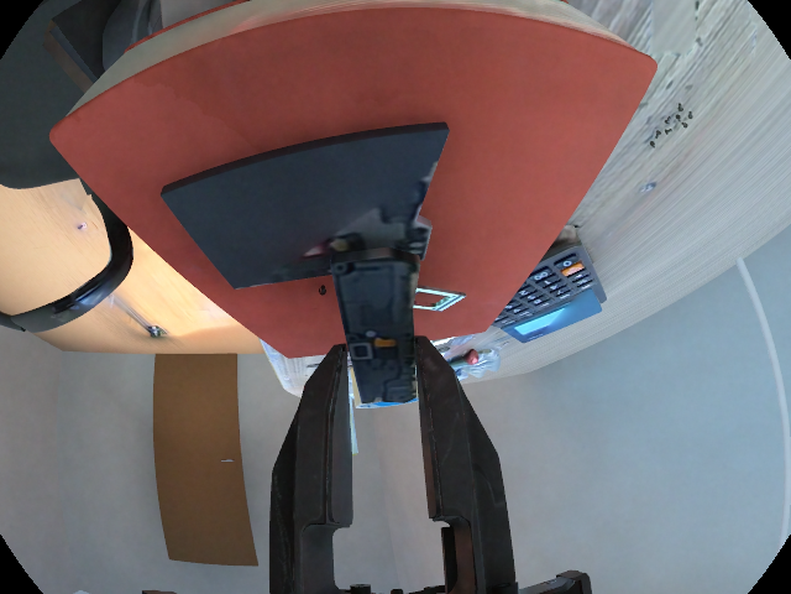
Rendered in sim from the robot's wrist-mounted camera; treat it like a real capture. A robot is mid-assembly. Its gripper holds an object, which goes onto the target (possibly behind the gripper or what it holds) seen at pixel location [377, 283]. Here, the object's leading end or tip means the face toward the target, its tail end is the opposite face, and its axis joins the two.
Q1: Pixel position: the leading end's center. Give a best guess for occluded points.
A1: (383, 341)

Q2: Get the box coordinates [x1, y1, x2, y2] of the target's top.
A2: [42, 58, 666, 359]

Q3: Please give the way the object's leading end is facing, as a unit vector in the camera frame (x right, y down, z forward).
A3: [-0.06, -0.67, 0.74]

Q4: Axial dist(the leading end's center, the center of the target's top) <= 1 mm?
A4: No

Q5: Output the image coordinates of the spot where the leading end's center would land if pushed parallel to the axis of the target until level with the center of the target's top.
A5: (375, 284)

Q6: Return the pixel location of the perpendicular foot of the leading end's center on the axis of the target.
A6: (385, 340)

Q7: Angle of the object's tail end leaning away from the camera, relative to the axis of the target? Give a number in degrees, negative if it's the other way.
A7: -24

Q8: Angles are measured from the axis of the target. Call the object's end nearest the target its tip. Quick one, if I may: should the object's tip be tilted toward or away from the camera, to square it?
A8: Toward

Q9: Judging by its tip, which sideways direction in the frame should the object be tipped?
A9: Left

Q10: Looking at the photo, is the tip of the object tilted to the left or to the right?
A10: To the right.
